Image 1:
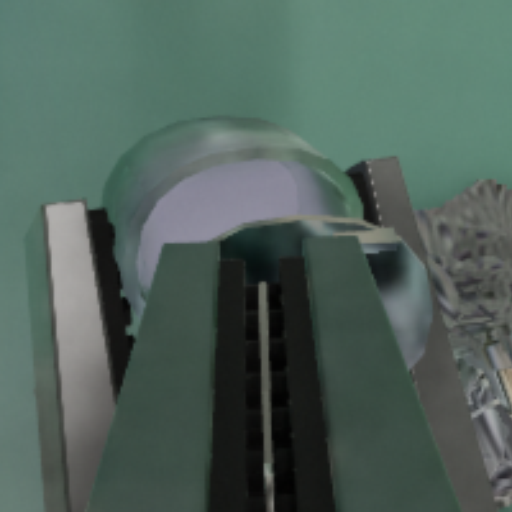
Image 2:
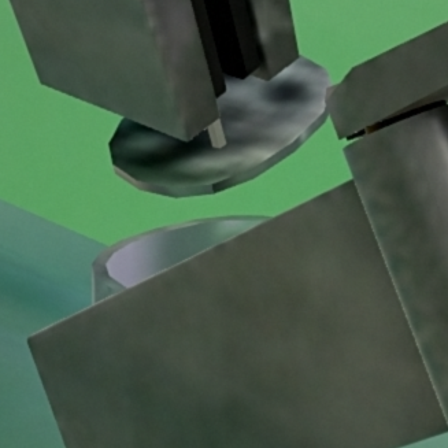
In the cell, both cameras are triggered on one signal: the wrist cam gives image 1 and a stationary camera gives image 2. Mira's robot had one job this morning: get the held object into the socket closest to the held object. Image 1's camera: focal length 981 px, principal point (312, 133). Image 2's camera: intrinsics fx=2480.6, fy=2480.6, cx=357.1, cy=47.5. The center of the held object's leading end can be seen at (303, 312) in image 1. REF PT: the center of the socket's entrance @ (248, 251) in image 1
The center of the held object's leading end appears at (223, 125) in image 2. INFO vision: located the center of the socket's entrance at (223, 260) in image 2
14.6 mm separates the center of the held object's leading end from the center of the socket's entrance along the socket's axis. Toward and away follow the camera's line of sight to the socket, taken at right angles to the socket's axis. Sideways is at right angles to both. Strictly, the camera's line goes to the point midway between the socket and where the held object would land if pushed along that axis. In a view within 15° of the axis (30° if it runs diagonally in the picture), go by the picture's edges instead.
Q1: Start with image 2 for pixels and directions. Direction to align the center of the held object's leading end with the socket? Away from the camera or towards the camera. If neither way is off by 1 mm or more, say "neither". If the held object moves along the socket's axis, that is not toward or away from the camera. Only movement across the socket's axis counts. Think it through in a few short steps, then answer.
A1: Image 2: leading end at (223, 125), socket at (223, 260)
Image 1: leading end at (303, 312), socket at (248, 251)
Let g be the gap along the axis, d the offset away from image 2's camera, and s the offset to the right in image 2
s ≈ -0.1 mm
In image 2 it looks 13.6 mm out along the axis: 0.93 g + 0.37 d = 13.6
In image 1 it looks 0.1 mm across the axis (right is positive): 0.98 d + 0.2 s = 0.1
Solving: g = 14.6 mm, d = 0.1 mm
Answer: neither
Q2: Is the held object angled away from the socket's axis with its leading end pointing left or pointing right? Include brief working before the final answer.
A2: Leading end at (223, 125)
10 mm back along its center line: (201, 43)
If it were straight, that would be at (224, 30)
The difference has a component of 22.9 px left
At about 10.11 px/mm, that's 22.9 / 10.11 = 2.3 mm
Its back end leans asin(2.3 / 10) = 13° that way, so its leading end points right
Answer: Right
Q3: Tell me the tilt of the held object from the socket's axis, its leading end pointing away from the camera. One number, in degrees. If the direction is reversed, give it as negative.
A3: 15
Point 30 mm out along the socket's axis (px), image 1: (379, 400)
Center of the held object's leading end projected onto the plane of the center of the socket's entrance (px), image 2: (222, 260)
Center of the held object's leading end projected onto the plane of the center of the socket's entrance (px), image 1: (248, 250)
